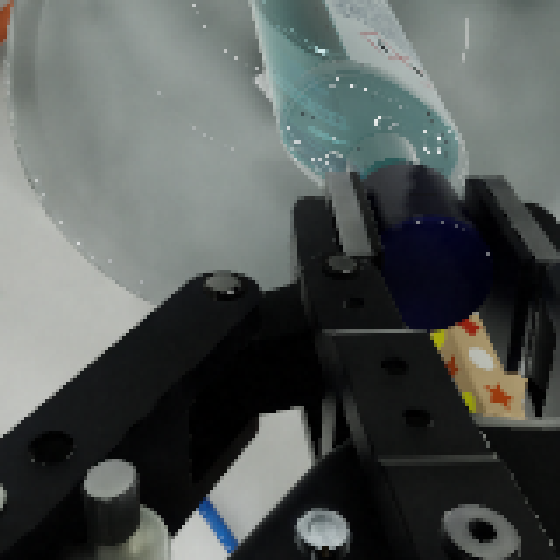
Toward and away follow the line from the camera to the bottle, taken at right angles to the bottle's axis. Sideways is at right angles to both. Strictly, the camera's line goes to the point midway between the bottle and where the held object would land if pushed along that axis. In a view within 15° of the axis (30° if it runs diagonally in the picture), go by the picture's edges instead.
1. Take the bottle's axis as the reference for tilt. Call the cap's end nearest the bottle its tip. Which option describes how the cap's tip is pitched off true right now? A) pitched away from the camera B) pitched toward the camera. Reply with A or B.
A
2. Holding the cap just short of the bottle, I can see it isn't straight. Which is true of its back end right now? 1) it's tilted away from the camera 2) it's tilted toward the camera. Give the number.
2
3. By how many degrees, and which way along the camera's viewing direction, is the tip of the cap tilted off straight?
13° away from the camera
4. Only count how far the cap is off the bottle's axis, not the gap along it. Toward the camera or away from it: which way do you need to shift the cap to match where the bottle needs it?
Toward
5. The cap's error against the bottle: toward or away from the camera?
Away
